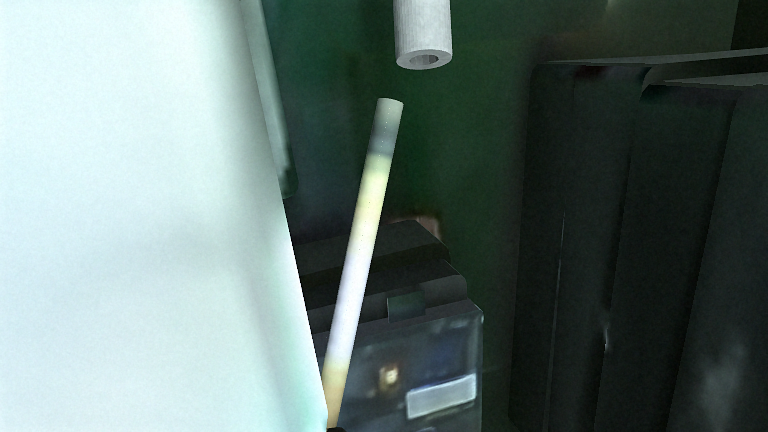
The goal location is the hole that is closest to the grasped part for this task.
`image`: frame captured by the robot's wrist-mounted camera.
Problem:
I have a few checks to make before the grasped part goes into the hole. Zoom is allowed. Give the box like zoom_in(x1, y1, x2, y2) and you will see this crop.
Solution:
zoom_in(270, 0, 560, 290)
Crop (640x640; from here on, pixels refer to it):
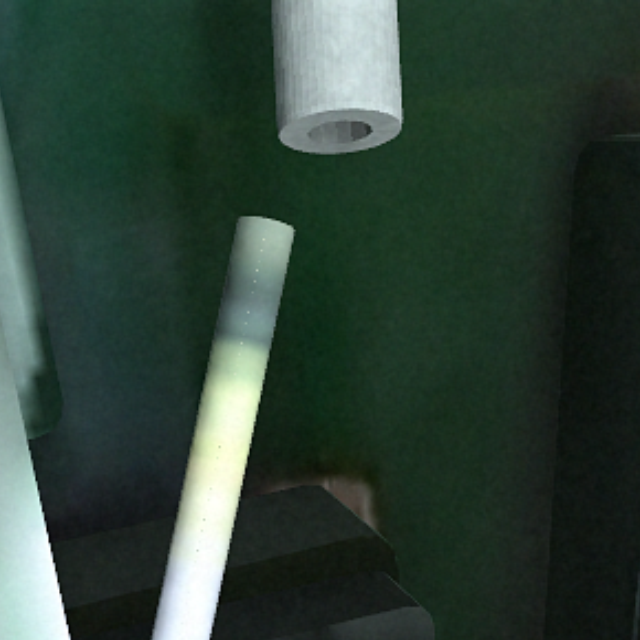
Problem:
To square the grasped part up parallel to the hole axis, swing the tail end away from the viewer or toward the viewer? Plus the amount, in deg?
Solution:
toward, 2 degrees
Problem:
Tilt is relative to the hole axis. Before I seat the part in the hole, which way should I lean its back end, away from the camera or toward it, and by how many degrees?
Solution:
Toward the camera, by 2 degrees.
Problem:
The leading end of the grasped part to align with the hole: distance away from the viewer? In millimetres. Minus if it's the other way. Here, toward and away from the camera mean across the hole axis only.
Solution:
4
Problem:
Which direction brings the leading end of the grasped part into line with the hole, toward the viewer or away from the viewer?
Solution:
away
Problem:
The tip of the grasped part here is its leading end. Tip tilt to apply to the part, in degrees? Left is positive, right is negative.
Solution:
+15°
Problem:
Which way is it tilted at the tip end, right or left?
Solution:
right
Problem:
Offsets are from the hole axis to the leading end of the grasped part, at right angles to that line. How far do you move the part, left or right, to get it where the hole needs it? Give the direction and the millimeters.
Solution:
7 mm right
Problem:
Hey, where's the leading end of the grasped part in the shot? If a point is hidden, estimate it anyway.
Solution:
(266, 224)
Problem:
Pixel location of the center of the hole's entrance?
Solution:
(340, 132)
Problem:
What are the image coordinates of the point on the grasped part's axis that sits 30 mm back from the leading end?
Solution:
(193, 576)
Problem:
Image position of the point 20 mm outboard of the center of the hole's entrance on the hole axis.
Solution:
(351, 361)
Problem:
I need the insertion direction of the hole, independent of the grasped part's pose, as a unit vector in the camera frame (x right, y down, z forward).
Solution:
[-0.05, -1.00, 0.03]
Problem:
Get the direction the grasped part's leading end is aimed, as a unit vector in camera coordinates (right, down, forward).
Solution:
[0.20, -0.98, -0.03]
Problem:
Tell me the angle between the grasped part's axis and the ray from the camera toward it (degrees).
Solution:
78 degrees
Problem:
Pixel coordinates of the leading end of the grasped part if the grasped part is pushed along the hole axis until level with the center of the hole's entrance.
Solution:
(261, 119)
